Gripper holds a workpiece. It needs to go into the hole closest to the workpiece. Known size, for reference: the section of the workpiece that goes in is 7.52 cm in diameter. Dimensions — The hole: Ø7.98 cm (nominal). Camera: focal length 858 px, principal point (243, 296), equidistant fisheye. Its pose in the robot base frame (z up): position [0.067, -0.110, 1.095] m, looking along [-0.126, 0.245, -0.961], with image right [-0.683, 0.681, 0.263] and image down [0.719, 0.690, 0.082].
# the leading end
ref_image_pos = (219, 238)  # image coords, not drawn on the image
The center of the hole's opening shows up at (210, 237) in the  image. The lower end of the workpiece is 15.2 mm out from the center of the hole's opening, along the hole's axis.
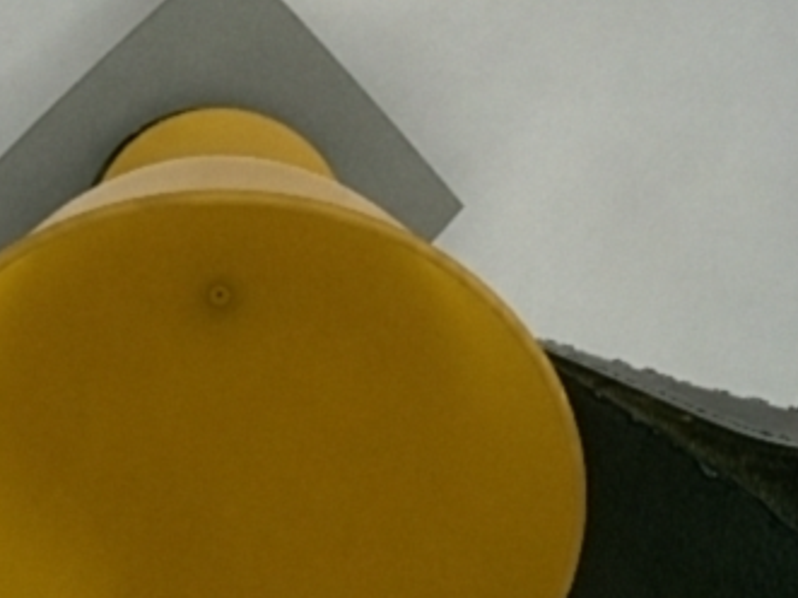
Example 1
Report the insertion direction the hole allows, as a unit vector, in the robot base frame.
[0.00, 0.00, -1.00]

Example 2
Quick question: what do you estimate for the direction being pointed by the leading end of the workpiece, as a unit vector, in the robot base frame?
[-0.30, 0.02, -0.95]
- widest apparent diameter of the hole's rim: 258 px
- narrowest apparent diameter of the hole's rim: 250 px

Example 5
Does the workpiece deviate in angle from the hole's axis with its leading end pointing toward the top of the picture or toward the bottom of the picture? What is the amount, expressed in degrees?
up, 11 degrees
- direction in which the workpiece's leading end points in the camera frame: [-0.03, -0.28, 0.96]
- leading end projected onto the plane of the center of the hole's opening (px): (207, 237)

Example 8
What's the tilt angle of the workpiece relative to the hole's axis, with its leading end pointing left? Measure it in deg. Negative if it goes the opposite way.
-13

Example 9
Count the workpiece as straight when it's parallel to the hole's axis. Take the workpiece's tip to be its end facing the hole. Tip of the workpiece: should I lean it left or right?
Left.
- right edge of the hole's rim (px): (332, 237)
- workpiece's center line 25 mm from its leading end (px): (219, 258)
